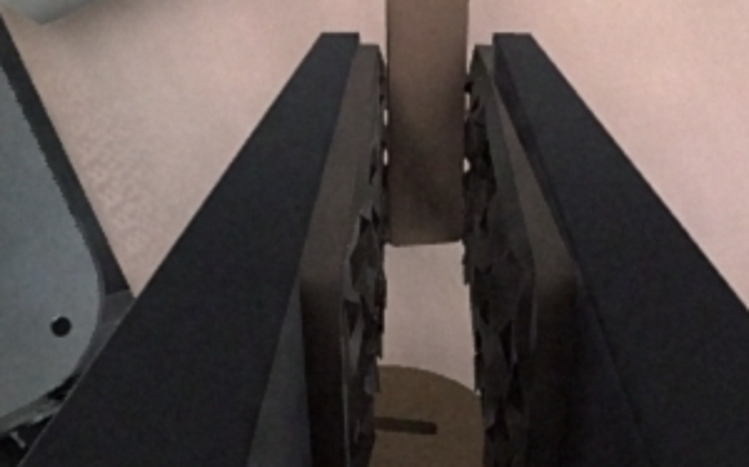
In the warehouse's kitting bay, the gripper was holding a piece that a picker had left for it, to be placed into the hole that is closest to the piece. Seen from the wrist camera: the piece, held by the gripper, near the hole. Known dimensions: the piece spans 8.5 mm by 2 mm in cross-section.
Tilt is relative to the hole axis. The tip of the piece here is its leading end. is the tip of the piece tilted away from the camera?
yes
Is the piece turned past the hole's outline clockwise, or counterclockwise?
counterclockwise
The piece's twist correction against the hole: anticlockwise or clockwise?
The twist correction is clockwise.
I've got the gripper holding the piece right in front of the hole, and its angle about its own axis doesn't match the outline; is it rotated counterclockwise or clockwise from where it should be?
It's rotated 8° counterclockwise from where it should be.
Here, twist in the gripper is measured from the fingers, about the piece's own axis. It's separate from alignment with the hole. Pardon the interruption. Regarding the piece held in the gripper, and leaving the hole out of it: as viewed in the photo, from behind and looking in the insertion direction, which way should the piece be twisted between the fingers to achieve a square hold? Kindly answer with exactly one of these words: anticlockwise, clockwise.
clockwise
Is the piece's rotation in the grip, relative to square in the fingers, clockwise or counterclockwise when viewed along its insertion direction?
Counterclockwise
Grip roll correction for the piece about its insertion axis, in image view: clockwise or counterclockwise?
clockwise
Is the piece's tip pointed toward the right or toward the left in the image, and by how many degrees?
Toward the right, 7°
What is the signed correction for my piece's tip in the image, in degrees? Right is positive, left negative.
-7°
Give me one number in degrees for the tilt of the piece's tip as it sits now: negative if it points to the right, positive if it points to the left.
-7°
